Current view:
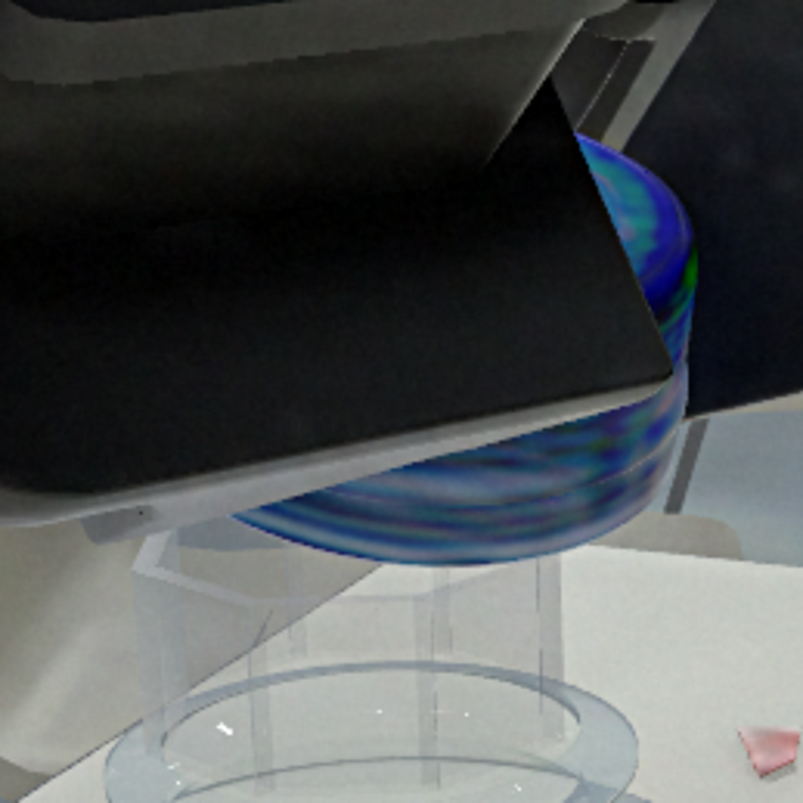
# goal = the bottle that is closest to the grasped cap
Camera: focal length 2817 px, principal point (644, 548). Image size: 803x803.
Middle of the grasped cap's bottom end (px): (411, 429)
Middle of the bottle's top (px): (350, 538)
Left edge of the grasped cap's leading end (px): (143, 413)
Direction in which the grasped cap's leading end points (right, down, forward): [-0.13, 0.85, 0.52]
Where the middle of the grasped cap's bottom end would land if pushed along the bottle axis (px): (416, 536)
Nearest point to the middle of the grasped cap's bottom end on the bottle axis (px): (345, 431)
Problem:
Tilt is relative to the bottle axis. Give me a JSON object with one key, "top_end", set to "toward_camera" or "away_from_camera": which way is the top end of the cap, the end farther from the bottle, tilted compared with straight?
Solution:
{"top_end": "toward_camera"}
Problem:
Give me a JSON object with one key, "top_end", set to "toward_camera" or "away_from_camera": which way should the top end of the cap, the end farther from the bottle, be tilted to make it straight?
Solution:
{"top_end": "away_from_camera"}
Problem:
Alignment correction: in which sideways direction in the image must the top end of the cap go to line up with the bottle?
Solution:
Left
